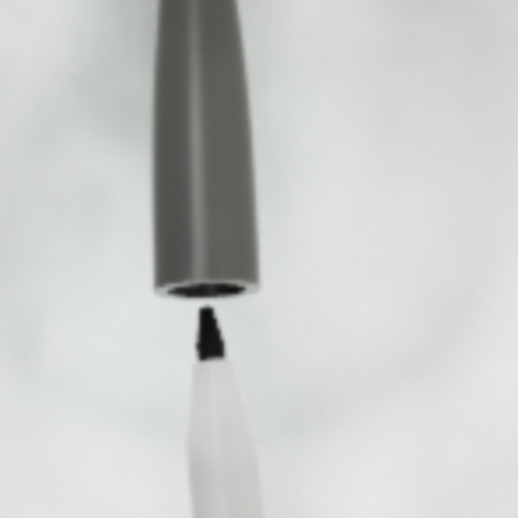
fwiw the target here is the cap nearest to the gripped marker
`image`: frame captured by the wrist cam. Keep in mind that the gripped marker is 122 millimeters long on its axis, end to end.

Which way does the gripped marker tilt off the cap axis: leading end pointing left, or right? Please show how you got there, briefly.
Leading end at [205, 304]
20 mm back along its center line: [223, 471]
If it were straight, that would be at [211, 472]
The difference has a component of 12.2 px right
At about 8.57 px/mm, that's 12.2 / 8.57 = 1.4 mm
Its back end leans asin(1.4 / 20) = 4° that way, so its leading end points left
So: left
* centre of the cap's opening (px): [207, 290]
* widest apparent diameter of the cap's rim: 78 px
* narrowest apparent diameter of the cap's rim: 14 px
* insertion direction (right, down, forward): [-0.02, -0.99, 0.16]
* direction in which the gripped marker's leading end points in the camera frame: [-0.09, -0.98, 0.18]
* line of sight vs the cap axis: 80°
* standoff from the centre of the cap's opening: 1.7 mm
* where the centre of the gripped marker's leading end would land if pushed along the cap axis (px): [205, 290]
